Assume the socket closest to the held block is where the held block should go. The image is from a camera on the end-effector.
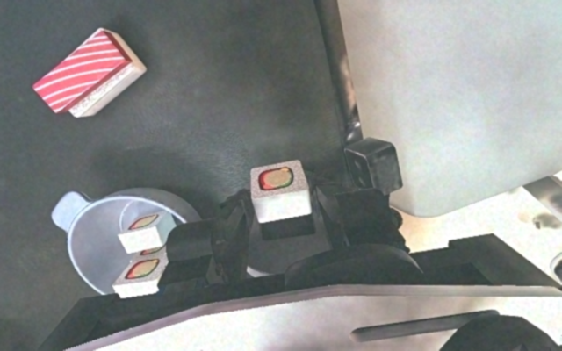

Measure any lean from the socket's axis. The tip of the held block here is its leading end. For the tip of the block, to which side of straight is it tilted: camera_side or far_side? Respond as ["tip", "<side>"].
["tip", "camera_side"]
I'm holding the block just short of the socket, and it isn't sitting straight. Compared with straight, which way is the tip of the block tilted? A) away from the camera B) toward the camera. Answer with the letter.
B
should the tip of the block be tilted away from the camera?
yes
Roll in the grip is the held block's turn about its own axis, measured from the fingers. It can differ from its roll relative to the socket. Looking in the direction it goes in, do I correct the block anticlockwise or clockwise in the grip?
clockwise
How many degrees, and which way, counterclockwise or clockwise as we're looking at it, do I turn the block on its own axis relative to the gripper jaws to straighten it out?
3 degrees clockwise
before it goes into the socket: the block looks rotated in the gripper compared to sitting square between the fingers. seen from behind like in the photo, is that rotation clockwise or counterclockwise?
counterclockwise
